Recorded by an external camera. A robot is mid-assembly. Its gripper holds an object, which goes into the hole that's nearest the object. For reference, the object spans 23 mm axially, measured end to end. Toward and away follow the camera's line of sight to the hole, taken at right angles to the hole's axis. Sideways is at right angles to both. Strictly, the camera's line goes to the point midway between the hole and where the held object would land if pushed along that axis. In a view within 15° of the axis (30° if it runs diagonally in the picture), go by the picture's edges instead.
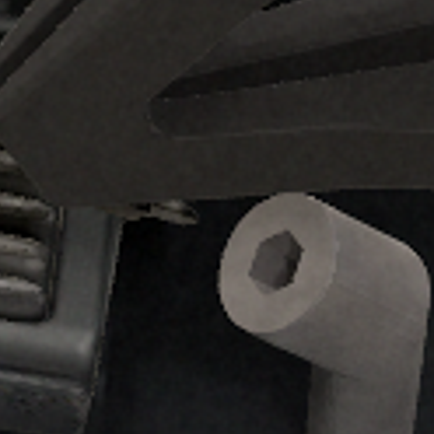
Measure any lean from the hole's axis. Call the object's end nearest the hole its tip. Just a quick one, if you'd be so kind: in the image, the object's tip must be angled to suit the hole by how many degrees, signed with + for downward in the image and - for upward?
+5°
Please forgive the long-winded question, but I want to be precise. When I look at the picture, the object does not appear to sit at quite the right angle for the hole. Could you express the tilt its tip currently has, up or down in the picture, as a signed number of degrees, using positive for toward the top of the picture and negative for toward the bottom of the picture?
+5°
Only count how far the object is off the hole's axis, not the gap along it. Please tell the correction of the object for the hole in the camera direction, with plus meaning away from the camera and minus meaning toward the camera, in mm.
+4 mm
